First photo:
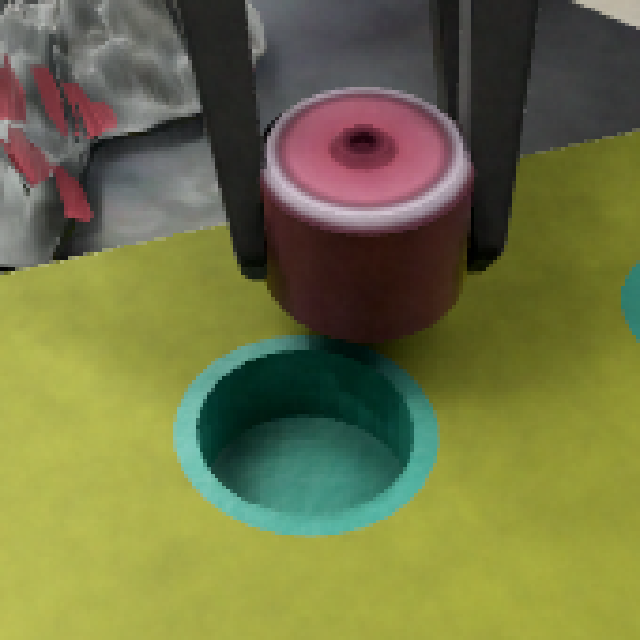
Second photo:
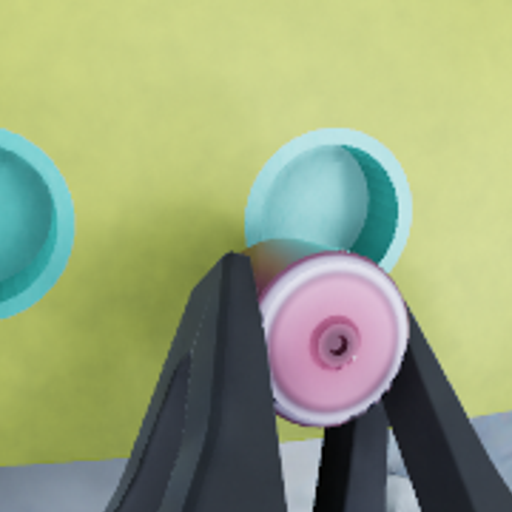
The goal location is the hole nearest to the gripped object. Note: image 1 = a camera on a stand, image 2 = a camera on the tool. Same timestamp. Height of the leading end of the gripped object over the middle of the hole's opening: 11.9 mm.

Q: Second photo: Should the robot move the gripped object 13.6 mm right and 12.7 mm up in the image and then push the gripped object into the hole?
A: No. Tilt the gripped object's rear end 2 deg left and 7 deg down in the image, pivoting on its leading end. Then make that move, and guide it straight in.
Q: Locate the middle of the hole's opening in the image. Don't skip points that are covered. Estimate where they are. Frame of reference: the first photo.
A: [303, 426]
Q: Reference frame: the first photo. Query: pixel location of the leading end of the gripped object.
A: [362, 263]
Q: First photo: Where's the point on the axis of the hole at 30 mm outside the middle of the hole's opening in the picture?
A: [292, 236]
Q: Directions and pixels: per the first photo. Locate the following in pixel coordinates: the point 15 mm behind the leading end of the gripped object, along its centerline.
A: [362, 178]
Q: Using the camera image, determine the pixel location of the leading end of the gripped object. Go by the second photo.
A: [281, 316]
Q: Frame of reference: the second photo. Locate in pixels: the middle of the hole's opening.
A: [331, 218]
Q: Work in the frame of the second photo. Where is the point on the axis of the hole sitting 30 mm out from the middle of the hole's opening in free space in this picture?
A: [414, 261]
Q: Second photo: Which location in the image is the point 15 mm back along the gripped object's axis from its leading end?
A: [320, 336]
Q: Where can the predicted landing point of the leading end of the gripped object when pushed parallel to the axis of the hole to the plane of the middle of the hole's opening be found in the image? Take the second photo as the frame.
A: [258, 295]
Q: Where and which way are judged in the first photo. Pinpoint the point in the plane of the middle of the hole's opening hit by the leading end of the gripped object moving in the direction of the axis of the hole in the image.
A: [363, 331]
